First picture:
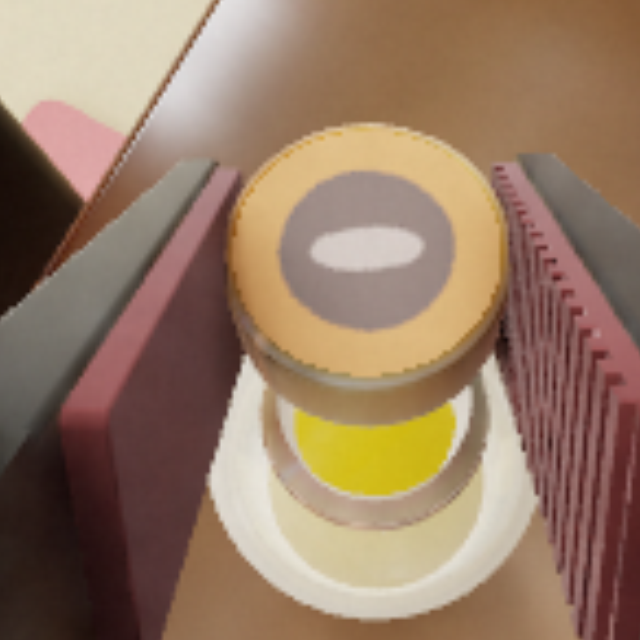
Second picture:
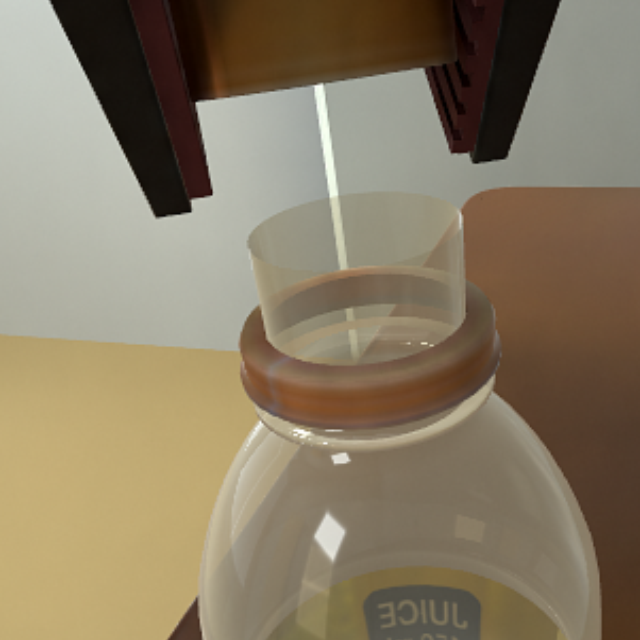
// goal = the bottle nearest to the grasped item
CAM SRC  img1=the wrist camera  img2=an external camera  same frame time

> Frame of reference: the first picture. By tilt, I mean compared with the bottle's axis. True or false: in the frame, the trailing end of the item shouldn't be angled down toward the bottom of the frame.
False

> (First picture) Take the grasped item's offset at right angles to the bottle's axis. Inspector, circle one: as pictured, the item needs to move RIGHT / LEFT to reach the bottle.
Right

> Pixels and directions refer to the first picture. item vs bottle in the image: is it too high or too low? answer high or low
high
